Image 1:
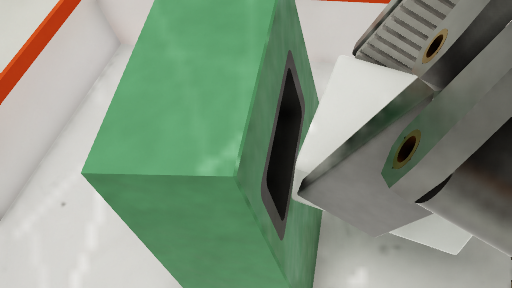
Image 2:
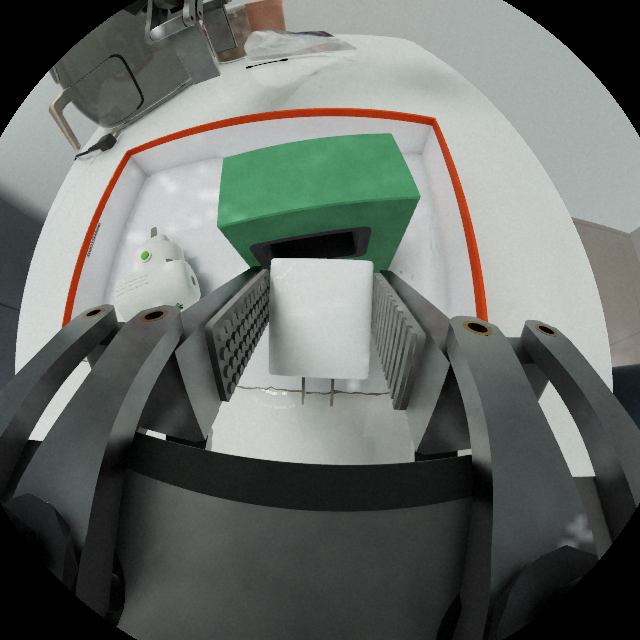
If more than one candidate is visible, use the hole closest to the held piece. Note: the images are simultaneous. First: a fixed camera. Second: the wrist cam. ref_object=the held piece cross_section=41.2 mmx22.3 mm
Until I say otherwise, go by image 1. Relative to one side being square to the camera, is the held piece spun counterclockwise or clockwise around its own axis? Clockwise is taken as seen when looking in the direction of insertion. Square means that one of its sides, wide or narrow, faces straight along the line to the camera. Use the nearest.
Clockwise

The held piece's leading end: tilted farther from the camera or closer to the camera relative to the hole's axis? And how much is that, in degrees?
Closer, 6°

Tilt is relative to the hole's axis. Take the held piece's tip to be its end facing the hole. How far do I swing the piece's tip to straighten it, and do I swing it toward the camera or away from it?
6°, away from the camera

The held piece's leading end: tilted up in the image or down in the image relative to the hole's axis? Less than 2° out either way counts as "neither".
Up

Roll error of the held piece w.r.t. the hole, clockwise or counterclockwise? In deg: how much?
0°

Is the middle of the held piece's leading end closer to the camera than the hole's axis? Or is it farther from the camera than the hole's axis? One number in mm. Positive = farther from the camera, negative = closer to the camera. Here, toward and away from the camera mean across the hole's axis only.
-0.4
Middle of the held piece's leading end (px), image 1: (315, 125)
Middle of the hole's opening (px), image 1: (286, 142)
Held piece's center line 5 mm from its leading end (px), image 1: (331, 130)
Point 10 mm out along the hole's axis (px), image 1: (319, 142)
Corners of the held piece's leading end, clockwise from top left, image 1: (340, 49), (331, 97), (289, 202), (294, 162)
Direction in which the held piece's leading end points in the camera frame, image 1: [-0.93, -0.30, 0.19]
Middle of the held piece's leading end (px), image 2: (322, 262)
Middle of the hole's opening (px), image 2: (312, 249)
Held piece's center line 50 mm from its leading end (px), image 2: (318, 377)
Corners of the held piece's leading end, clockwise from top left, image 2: (269, 257), (374, 260), (367, 268), (281, 265)
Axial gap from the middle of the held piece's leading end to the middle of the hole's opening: 8.7 mm
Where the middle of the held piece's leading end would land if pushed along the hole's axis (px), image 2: (320, 245)
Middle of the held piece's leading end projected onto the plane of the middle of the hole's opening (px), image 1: (285, 125)
